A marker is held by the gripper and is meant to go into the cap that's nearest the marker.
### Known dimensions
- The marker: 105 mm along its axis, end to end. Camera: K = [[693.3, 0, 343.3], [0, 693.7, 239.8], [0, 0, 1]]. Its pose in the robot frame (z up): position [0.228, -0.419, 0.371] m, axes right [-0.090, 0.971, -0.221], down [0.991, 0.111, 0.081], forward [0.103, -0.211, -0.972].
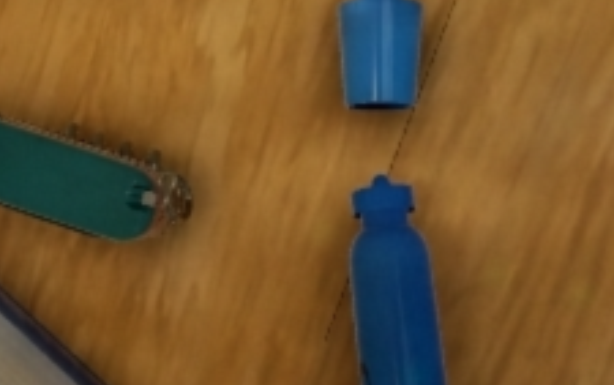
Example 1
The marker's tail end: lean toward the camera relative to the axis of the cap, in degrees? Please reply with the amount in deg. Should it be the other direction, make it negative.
11

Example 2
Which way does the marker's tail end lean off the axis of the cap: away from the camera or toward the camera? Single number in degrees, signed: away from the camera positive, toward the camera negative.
-11

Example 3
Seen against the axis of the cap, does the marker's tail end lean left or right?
right

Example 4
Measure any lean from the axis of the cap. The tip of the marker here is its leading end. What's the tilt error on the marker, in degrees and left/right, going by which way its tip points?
6° left

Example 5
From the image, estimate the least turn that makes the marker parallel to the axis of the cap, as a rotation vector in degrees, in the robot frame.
[-1, 9, -8]

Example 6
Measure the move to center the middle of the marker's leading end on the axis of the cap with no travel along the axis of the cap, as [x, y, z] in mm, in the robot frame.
[0.1, -1.3, -7.6]

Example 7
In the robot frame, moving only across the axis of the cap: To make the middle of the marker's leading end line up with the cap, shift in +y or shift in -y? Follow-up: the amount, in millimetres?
1.3 mm -y

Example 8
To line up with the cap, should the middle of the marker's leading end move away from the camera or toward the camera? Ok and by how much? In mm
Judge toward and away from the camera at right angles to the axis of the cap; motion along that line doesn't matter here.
Hard to tell from this view: somewhere between 11.0 mm toward and 11.0 mm away. A closer look or another angle would help.

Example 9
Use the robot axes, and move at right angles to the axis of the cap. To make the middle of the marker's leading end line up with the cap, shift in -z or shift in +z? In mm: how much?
Hard to tell from this view: probably between 17.0 mm -z and 4.0 mm -z. A closer look or another angle would help.
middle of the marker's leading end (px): x=379, y=174
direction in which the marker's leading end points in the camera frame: [-0.11, -0.99, 0.11]
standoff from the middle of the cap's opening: 14.8 mm
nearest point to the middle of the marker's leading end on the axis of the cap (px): x=379, y=174
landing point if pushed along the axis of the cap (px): x=380, y=102
